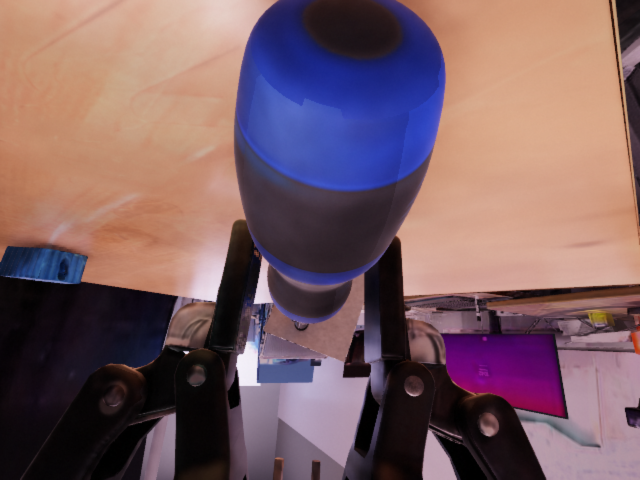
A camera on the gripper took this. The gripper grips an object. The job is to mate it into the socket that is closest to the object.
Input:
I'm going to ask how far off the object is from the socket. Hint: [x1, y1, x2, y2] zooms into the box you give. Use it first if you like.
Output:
[240, 270, 340, 370]
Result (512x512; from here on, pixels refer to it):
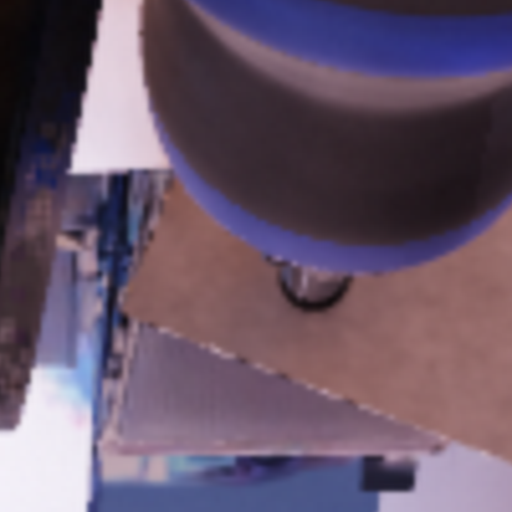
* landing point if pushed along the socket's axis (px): (314, 270)
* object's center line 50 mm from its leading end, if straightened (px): (324, 240)
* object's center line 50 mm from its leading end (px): (334, 159)
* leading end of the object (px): (314, 269)
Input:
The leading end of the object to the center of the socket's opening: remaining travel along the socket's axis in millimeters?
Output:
Unclear from nearly end-on: probably 0 to 15 mm. A side view would settle it.
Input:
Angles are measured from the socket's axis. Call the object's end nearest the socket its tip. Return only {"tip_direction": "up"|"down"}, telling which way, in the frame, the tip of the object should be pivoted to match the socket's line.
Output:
{"tip_direction": "up"}
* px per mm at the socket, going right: 8.0
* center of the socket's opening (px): (315, 273)
